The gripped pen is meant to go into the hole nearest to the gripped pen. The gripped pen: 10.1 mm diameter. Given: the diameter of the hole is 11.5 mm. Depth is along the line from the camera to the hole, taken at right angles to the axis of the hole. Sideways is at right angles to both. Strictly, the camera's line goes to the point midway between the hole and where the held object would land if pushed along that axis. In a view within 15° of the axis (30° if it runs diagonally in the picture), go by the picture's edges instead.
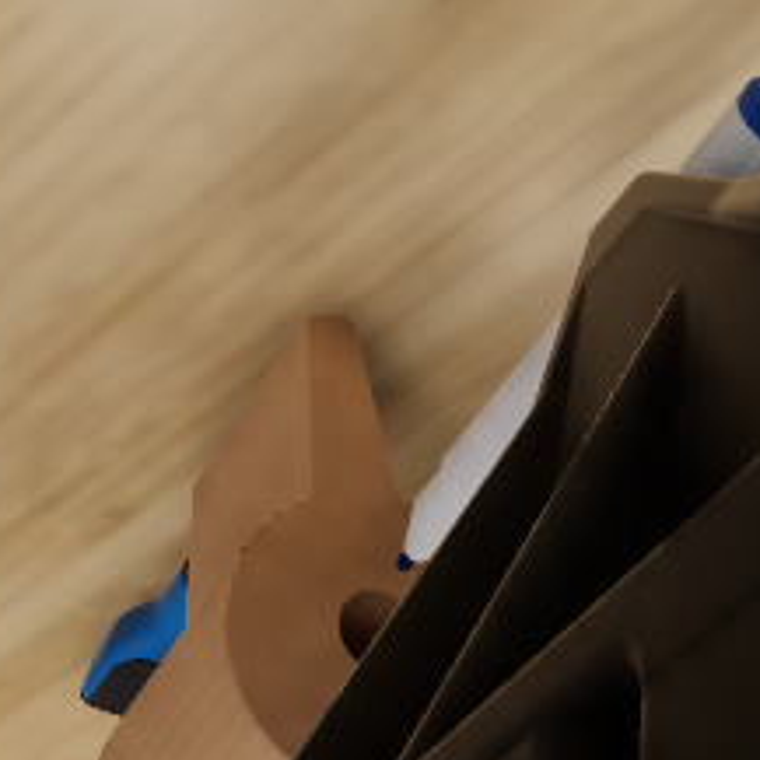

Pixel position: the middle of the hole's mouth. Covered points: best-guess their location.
(377, 629)
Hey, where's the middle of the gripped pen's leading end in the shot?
(401, 566)
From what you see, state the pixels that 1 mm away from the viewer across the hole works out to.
6.3
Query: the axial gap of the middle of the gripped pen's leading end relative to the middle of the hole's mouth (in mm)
9.3
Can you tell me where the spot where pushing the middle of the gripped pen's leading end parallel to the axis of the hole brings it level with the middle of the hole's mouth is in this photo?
(372, 602)
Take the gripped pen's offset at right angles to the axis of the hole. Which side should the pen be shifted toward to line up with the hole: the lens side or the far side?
the lens side
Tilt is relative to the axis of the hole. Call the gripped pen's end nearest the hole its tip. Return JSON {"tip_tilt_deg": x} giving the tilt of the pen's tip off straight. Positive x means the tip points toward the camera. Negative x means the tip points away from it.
{"tip_tilt_deg": -4}
